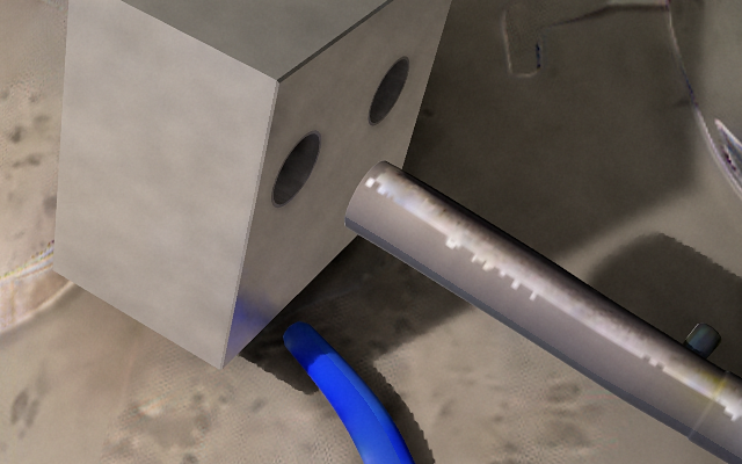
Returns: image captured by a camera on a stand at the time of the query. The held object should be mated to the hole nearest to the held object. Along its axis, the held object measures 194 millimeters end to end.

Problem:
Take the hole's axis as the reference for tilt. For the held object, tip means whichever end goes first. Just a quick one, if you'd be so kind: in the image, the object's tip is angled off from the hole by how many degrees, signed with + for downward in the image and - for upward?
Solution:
-3°
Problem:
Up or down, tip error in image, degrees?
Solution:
Up 3°
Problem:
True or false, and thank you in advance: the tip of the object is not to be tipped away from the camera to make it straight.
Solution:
False
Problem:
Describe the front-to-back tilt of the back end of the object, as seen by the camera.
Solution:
Leaning away from the camera
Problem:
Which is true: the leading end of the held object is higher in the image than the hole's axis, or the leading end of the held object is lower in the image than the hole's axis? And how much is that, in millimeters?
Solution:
Higher, 2 mm
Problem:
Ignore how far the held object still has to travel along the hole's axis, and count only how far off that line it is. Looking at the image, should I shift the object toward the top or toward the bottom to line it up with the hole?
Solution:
Shift it toward the bottom of the image.
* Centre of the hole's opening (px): (296, 169)
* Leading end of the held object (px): (363, 192)
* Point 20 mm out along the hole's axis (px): (370, 208)
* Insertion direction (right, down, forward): [-0.85, -0.46, 0.25]
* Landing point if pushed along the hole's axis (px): (300, 159)
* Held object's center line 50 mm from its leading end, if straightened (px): (559, 296)
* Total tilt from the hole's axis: 4 deg
